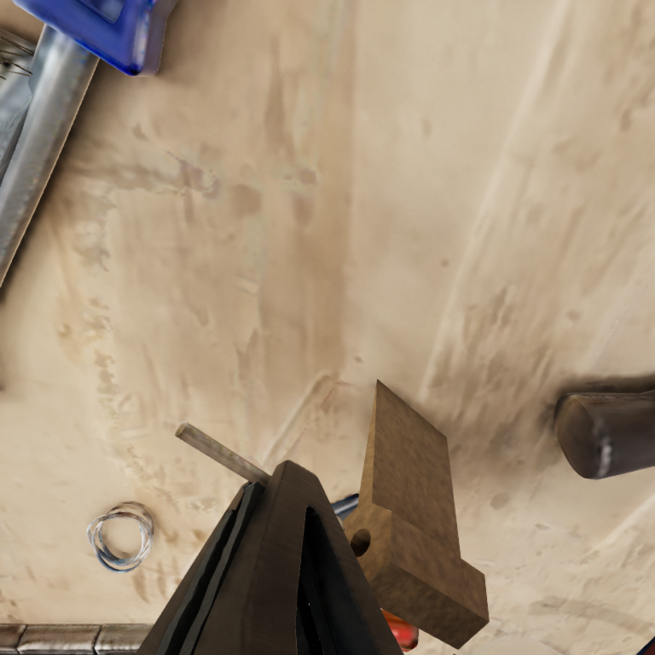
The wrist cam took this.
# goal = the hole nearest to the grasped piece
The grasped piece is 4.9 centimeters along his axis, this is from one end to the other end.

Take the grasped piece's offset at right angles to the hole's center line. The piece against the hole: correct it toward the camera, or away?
away
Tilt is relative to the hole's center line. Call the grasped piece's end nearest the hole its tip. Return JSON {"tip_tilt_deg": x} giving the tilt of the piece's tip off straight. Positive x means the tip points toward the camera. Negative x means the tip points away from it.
{"tip_tilt_deg": -6.4}
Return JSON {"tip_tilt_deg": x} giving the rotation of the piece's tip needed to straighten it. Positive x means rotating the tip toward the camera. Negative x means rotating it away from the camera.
{"tip_tilt_deg": 6.4}
